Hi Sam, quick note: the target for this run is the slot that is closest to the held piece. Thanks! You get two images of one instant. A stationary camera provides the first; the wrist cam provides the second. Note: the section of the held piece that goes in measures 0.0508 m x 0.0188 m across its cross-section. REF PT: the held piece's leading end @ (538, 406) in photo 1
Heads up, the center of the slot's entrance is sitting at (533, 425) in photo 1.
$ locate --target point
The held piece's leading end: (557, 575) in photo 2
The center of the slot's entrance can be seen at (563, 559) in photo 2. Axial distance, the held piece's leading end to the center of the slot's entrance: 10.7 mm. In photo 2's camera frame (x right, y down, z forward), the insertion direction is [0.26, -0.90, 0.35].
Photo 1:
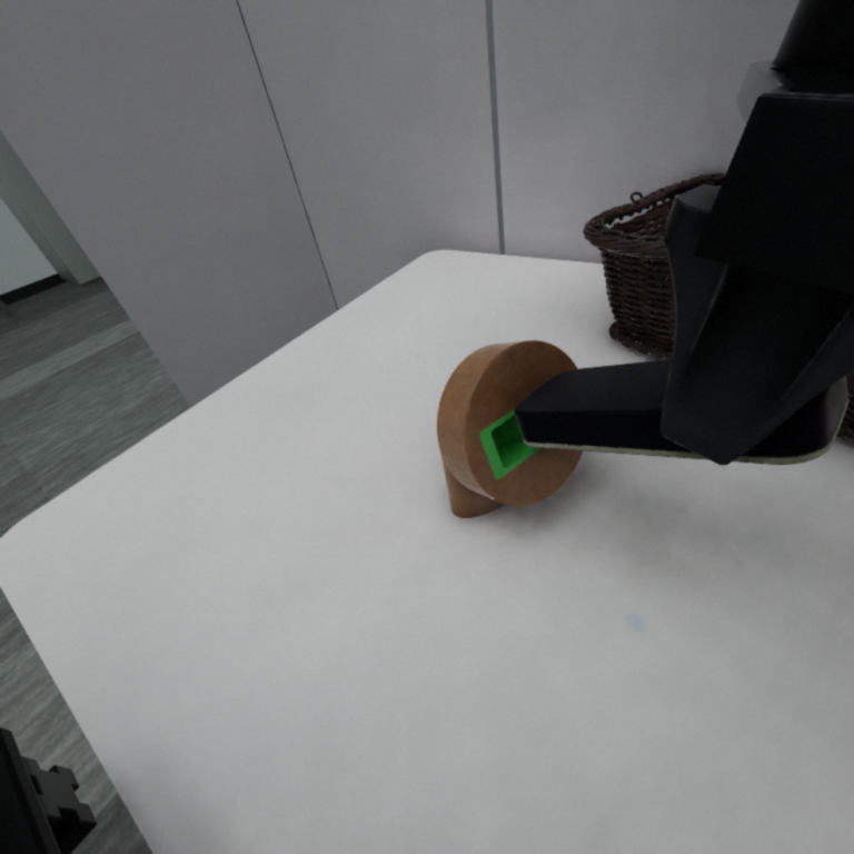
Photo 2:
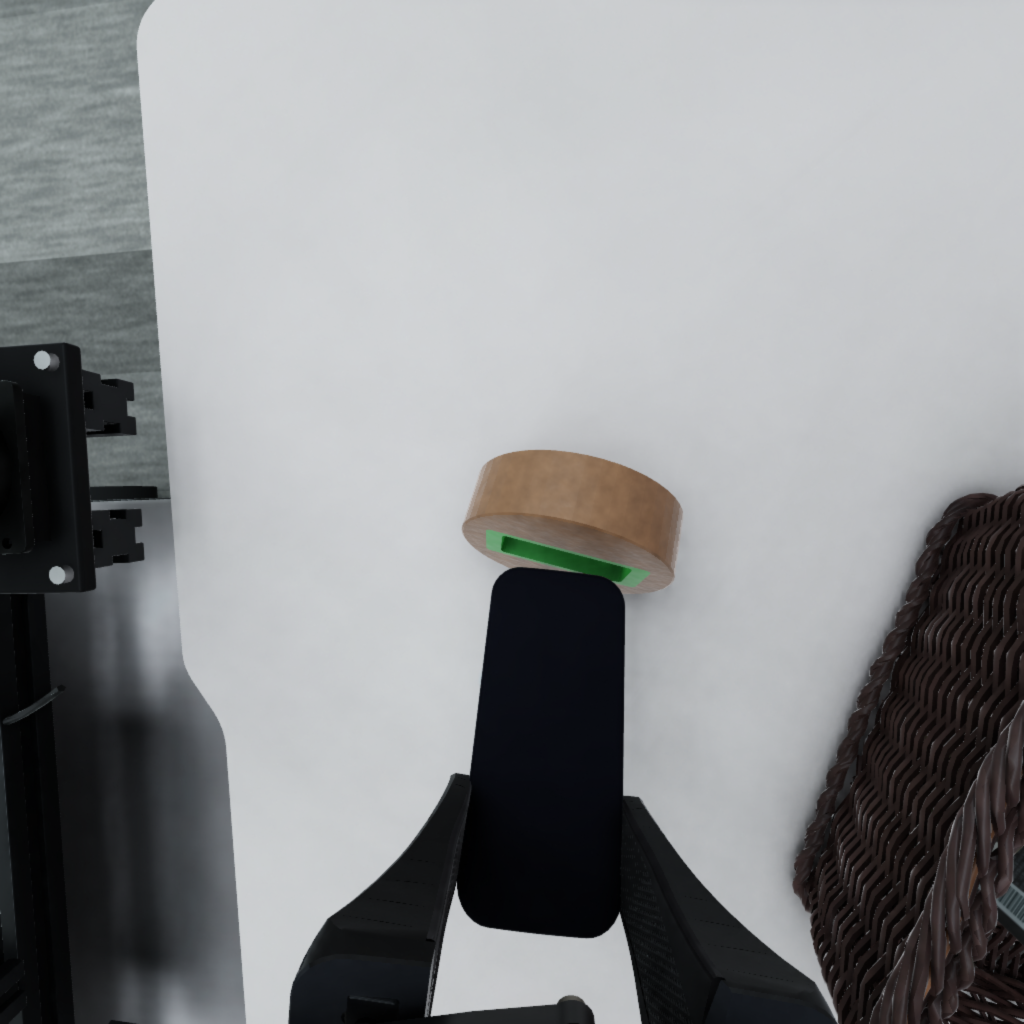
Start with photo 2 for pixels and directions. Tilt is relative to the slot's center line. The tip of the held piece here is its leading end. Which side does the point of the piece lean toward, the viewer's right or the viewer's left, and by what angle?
The viewer's left, 9°
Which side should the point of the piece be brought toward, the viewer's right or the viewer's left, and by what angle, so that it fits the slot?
The viewer's right, 9°
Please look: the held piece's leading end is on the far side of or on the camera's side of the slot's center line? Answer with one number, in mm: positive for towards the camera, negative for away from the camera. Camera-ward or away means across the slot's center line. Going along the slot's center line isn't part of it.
13.5
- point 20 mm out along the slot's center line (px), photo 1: (561, 429)
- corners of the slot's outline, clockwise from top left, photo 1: (489, 431), (561, 383), (571, 419), (504, 469)
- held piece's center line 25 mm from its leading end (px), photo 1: (582, 405)
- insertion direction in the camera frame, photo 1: [-0.49, -0.12, 0.86]
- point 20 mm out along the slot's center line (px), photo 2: (552, 604)
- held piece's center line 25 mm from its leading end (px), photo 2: (553, 639)
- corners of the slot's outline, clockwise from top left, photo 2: (501, 535), (633, 569), (620, 582), (501, 551)
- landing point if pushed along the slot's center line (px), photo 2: (563, 550)
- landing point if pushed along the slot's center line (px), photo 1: (524, 405)
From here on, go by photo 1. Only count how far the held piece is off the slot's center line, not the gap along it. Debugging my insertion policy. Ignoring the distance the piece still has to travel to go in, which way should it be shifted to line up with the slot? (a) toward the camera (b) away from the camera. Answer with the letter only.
b
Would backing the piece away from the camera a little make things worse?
No
